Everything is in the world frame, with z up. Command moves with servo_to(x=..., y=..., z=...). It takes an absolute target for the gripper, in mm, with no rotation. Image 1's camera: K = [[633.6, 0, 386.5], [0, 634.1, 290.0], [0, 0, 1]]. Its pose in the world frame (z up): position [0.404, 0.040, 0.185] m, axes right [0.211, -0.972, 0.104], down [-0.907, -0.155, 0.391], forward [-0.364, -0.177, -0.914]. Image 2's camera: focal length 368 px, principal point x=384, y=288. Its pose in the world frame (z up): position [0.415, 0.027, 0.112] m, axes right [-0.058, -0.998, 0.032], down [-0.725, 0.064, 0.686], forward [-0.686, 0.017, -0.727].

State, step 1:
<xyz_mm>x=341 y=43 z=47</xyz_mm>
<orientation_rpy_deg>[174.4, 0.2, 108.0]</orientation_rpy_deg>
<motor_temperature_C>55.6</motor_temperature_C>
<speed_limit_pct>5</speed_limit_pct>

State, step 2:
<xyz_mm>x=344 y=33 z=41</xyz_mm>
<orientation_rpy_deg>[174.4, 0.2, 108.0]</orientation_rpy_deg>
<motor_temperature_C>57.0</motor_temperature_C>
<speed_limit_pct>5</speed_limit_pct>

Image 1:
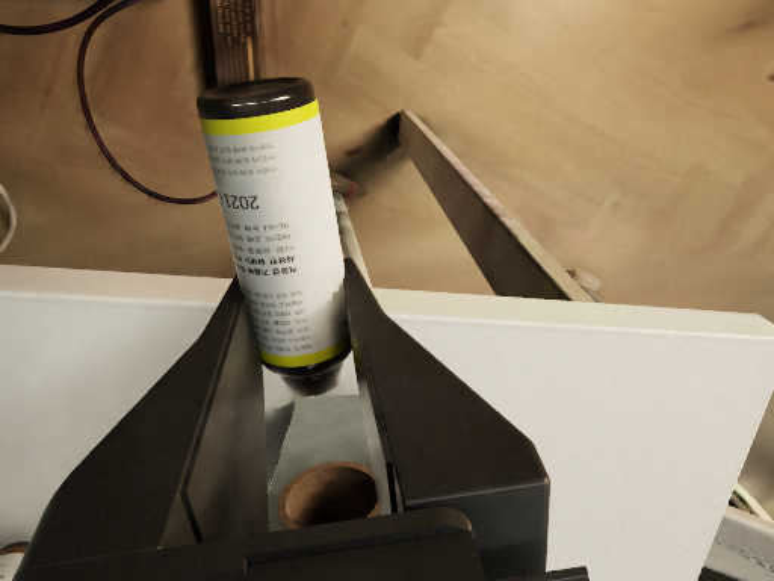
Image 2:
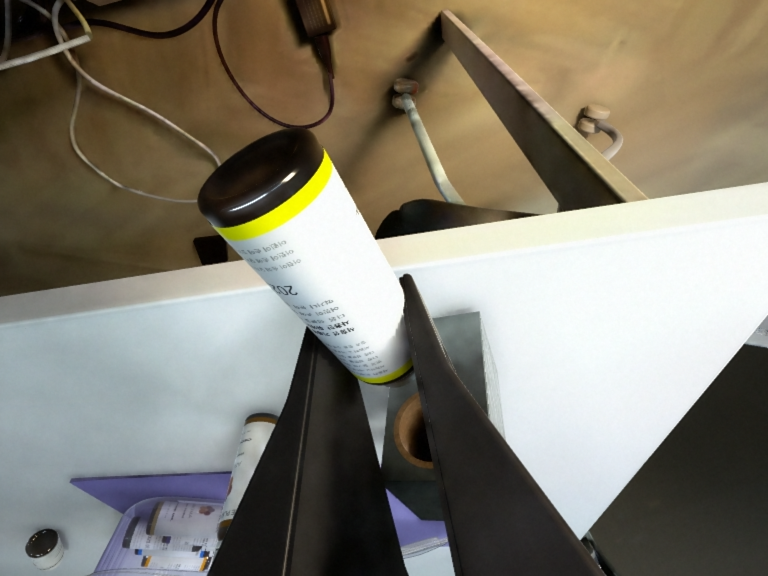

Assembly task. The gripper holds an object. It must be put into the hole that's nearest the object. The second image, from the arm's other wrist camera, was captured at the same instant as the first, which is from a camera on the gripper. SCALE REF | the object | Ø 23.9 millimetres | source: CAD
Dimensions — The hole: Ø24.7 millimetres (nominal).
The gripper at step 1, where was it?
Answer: x=341 y=43 z=47
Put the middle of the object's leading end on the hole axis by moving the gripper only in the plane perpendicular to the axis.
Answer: servo_to(x=344, y=33, z=45)
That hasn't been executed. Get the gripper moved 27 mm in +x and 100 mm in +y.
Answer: servo_to(x=371, y=133, z=41)
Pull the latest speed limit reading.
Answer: 5%
